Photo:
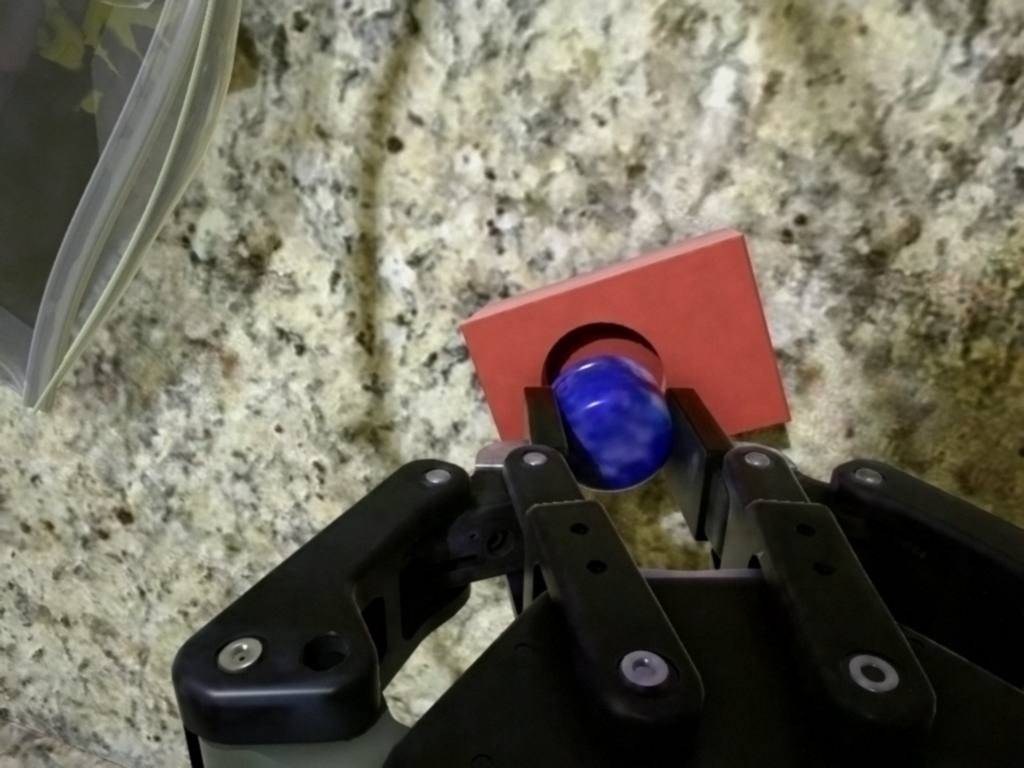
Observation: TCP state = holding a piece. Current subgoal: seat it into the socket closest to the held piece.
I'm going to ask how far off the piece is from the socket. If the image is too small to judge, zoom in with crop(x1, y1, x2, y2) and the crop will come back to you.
crop(480, 240, 740, 500)
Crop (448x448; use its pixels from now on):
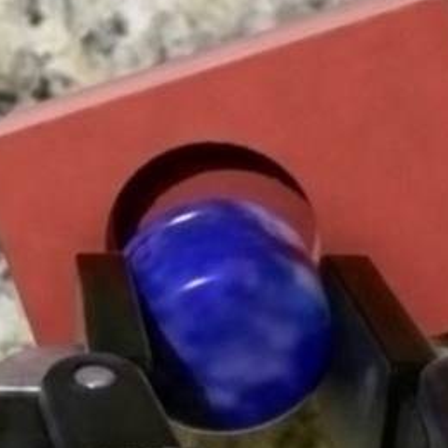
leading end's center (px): [212, 286]
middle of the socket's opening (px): [210, 246]
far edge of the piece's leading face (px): [195, 366]
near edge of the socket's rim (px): [226, 142]
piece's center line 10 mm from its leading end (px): [221, 323]
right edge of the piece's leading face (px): [311, 289]
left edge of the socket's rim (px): [105, 231]
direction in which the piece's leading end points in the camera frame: [-0.02, -0.51, 0.86]
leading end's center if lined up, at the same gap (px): [208, 264]
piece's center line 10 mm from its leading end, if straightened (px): [209, 307]
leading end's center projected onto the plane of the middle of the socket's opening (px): [214, 267]
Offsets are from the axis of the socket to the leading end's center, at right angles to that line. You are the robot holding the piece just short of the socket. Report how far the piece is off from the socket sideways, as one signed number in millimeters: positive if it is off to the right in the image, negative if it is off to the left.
+1 mm
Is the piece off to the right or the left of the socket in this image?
The right
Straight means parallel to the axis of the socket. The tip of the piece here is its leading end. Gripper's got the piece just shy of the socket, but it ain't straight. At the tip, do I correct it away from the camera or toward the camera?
Away
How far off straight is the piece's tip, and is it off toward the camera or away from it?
14°, toward the camera
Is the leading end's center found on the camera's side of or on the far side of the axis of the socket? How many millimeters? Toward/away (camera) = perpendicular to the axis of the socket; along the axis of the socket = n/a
3 mm to the far side
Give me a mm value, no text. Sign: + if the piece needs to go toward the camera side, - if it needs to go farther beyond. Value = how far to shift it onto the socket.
3
